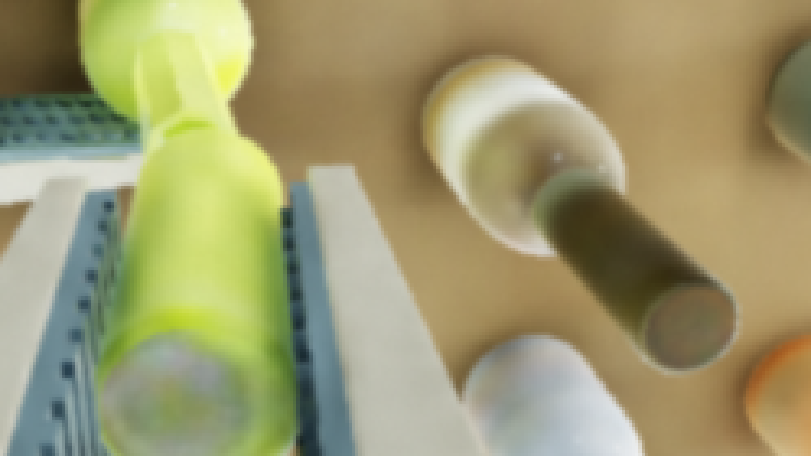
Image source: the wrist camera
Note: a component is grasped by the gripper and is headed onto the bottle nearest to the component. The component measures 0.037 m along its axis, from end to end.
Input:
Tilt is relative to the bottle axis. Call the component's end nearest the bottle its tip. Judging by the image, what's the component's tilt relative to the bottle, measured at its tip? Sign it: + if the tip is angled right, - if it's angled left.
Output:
8°

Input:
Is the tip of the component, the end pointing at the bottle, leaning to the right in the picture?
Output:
Yes

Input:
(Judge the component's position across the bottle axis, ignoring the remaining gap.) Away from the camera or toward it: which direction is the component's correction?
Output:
Away from the camera.

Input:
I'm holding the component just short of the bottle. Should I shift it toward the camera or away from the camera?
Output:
I should shift it away from the camera.

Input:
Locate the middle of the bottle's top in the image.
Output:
(192, 152)

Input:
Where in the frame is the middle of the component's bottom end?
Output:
(208, 192)

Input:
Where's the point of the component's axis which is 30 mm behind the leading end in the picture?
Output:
(199, 358)

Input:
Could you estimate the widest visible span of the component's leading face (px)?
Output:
146 px

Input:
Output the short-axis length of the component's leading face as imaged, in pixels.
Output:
131 px

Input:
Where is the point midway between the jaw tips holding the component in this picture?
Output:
(203, 280)

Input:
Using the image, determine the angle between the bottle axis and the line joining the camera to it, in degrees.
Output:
26°

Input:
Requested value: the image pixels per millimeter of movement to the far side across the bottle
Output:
6.9

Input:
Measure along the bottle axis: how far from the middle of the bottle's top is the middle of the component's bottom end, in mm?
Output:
18.0 mm

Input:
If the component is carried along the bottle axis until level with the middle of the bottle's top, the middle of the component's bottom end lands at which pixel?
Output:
(191, 128)

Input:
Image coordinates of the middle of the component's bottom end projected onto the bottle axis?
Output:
(209, 219)

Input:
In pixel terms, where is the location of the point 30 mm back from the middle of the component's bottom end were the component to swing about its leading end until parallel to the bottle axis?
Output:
(252, 356)
